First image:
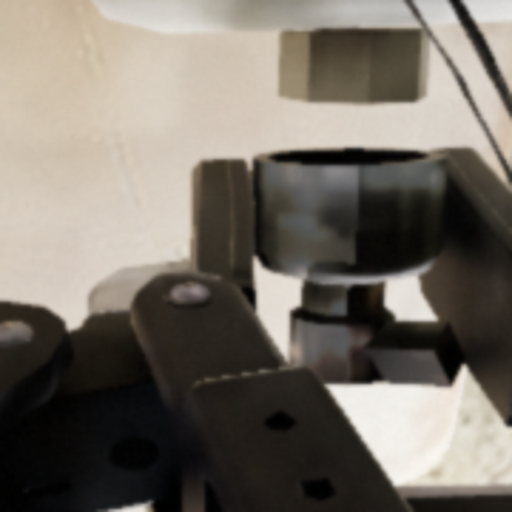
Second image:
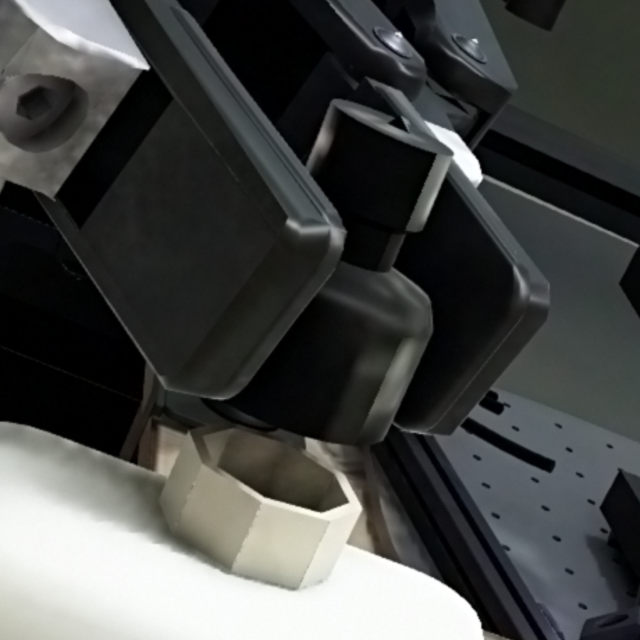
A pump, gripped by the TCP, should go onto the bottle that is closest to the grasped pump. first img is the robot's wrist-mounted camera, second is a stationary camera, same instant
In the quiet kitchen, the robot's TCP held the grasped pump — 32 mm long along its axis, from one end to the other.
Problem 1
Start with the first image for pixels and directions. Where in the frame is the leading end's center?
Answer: (347, 152)
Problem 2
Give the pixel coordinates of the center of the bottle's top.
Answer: (352, 96)
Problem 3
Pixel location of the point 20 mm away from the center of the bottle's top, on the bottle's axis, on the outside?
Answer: (347, 242)
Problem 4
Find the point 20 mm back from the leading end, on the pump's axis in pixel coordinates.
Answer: (342, 298)
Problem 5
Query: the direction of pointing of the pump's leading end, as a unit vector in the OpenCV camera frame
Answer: [0.00, -0.98, -0.20]
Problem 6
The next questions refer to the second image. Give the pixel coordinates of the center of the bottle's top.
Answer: (276, 469)
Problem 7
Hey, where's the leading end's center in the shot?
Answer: (281, 397)
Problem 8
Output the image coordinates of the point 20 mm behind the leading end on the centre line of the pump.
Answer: (355, 223)
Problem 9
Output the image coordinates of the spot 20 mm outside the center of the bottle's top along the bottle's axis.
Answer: (352, 302)
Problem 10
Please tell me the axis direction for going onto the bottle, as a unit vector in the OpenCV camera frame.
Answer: [-0.43, 0.83, 0.36]
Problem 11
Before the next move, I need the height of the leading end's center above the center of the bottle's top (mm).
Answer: 7.1
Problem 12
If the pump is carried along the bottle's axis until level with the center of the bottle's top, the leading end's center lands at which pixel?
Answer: (255, 455)
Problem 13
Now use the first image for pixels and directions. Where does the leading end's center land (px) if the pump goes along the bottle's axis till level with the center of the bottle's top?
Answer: (349, 98)
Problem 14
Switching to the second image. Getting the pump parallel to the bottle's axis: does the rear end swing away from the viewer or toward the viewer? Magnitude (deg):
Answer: 1 degree toward
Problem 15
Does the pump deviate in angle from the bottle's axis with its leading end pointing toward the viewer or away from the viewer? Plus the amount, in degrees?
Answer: 1 degree toward
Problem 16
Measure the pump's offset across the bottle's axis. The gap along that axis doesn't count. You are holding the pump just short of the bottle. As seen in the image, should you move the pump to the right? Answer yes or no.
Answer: Yes
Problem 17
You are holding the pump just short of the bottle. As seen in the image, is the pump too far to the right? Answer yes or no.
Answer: No
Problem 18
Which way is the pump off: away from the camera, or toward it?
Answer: away
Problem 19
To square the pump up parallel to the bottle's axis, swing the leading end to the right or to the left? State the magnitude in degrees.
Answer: 1 degree left
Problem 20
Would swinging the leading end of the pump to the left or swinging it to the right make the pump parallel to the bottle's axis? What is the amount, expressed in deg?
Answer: 1 degree left
